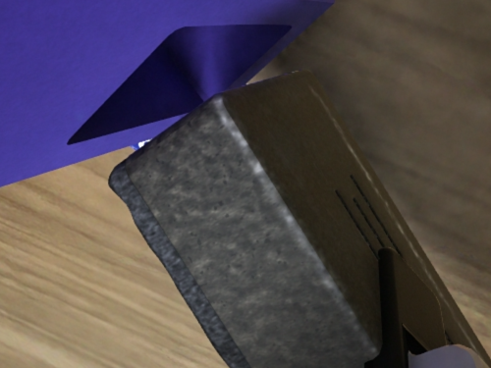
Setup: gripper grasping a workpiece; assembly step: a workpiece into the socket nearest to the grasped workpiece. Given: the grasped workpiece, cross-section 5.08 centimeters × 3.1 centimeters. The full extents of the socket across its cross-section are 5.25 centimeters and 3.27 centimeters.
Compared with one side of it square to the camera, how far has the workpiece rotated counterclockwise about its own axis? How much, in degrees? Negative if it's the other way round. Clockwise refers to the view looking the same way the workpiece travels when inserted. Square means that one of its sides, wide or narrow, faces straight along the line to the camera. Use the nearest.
+28

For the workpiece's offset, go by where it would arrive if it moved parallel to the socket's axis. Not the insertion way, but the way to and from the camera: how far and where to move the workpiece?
5 mm closer to the camera

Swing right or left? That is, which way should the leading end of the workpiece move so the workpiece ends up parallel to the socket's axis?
Left

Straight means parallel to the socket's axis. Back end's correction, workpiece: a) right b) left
a

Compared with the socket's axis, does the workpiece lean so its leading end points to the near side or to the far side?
Near side

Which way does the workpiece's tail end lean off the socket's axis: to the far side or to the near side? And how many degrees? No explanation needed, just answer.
Far side, 4°

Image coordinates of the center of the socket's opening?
(195, 77)

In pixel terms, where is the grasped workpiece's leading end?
(218, 111)

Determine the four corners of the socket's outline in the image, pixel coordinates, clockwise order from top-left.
(178, 25), (296, 24), (206, 108), (60, 148)

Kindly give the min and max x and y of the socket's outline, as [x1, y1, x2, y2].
[60, 24, 296, 148]

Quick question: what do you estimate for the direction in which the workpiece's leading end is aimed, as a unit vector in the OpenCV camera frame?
[-0.53, -0.85, -0.04]

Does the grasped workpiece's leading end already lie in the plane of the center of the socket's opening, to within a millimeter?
No

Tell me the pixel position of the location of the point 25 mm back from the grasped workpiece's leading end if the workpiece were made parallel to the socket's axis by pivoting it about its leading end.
(289, 204)

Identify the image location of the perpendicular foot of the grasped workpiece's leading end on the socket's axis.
(218, 106)

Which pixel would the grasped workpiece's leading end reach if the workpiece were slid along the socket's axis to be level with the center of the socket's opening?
(197, 83)
